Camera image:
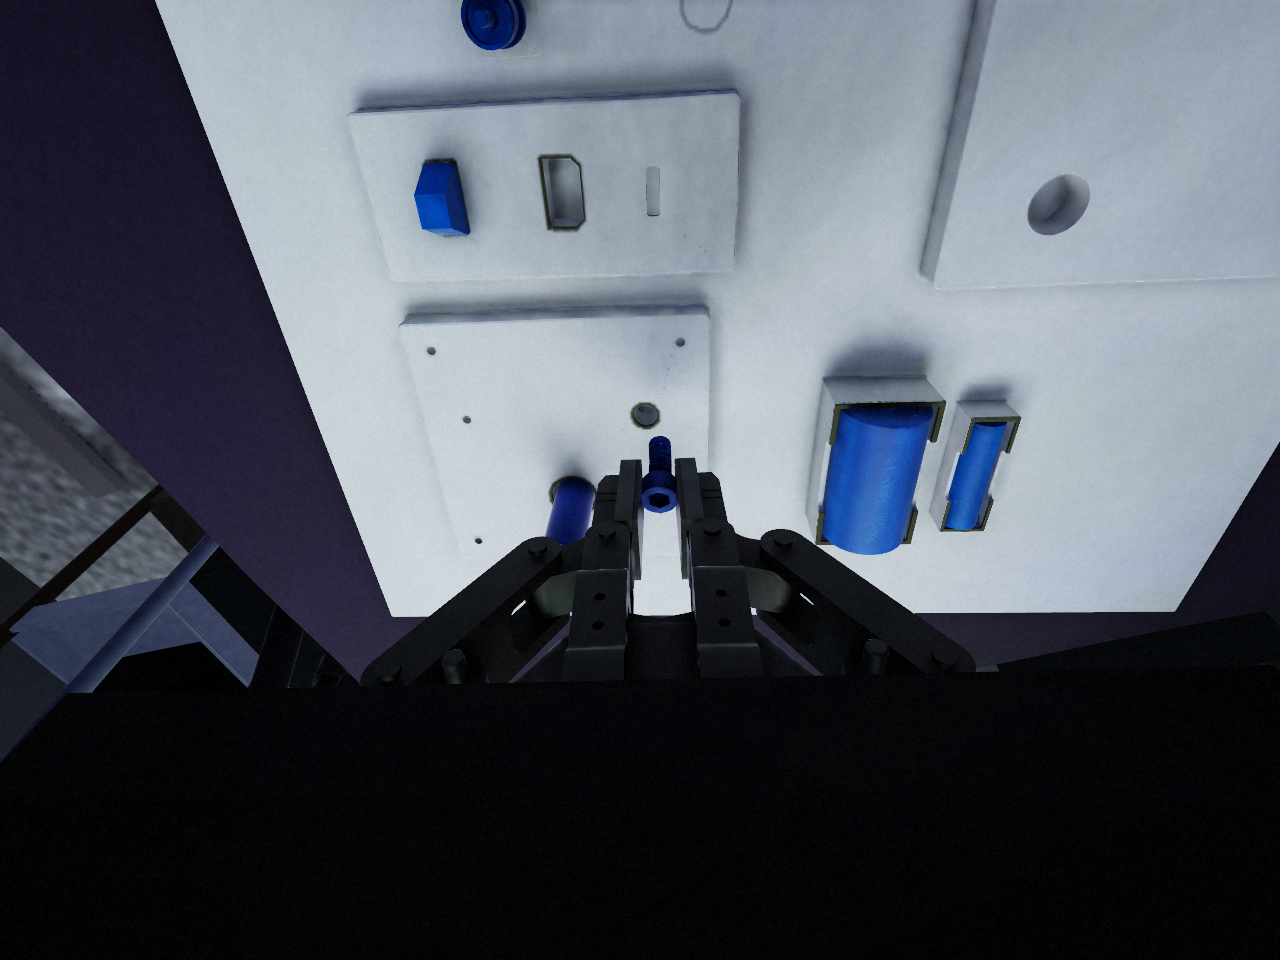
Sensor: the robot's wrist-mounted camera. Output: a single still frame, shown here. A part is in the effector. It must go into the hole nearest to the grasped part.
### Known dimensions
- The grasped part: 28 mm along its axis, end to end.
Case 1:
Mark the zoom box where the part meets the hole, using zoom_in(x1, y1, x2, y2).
zoom_in(570, 370, 720, 520)
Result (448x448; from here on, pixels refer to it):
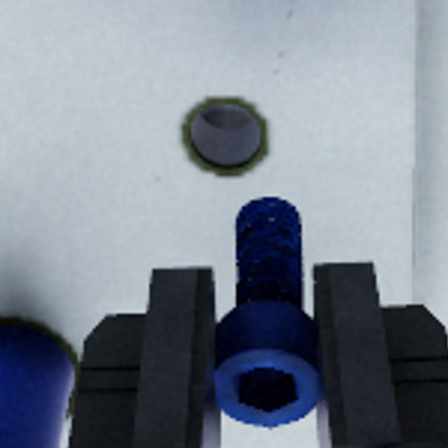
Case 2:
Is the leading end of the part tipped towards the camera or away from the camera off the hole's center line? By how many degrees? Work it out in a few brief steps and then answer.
If it were straight, the part would be seen about 32° from end-on
It's seen about 41° from end-on
Its tail end leans 41 - 32 = 9° away from the camera, so its leading end points towards the camera
Final answer: towards, 9 degrees
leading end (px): (268, 218)
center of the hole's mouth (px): (226, 136)
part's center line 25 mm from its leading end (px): (267, 369)
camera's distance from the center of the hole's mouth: 24.6 cm
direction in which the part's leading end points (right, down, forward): [0.03, -0.70, 0.71]
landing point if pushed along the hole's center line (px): (269, 135)
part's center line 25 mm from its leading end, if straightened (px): (265, 339)
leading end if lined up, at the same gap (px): (221, 219)
